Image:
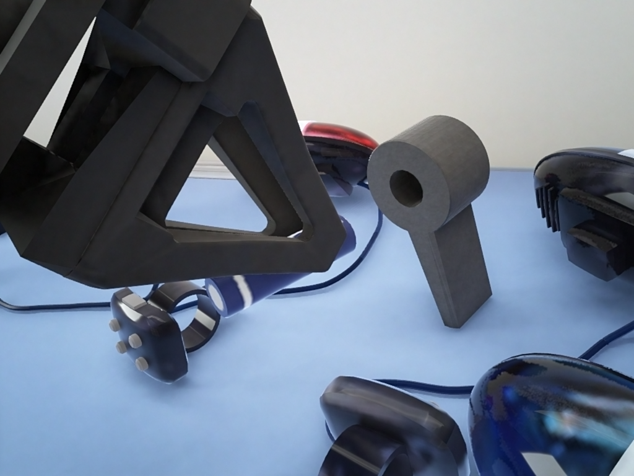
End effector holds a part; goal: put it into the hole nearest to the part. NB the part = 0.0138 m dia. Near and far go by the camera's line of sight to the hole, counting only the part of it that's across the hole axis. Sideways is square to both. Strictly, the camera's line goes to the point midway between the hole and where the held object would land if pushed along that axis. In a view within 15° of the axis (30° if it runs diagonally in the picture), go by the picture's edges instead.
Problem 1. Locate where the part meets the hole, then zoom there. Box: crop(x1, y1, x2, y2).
crop(160, 90, 460, 390)
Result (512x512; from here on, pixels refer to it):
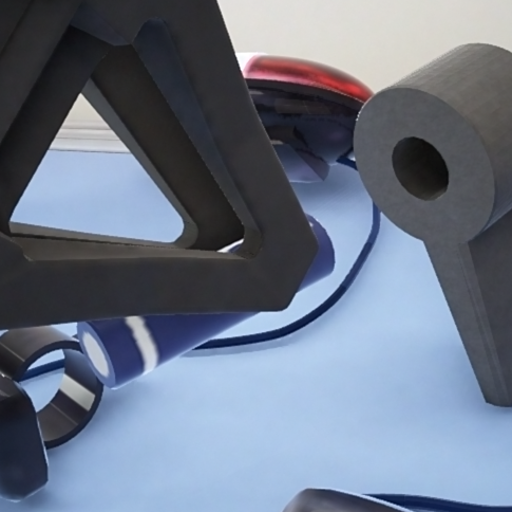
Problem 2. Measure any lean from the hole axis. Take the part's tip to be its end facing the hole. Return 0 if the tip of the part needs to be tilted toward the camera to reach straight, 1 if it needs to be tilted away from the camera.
1
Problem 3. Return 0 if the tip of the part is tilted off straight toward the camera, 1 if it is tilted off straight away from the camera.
0
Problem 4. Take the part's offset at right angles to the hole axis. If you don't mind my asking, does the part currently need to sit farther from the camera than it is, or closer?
closer
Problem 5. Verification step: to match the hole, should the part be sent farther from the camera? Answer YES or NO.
NO
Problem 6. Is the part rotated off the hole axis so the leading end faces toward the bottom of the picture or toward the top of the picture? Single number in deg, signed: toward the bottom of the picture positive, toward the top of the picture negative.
+7
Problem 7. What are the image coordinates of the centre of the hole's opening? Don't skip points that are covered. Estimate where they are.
(419, 169)
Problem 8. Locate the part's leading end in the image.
(317, 242)
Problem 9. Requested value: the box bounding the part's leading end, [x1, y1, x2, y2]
[295, 209, 341, 274]
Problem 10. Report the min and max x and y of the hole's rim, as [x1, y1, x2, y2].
[391, 136, 449, 200]
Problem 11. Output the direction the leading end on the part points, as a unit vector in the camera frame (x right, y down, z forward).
[0.78, -0.39, 0.48]
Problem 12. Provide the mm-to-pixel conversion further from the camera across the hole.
3.3
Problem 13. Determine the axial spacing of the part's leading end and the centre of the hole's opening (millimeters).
32.2 mm
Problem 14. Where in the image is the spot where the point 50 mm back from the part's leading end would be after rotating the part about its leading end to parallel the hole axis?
(119, 379)
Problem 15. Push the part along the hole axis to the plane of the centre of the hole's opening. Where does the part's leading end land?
(415, 174)
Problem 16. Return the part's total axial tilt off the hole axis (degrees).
8°
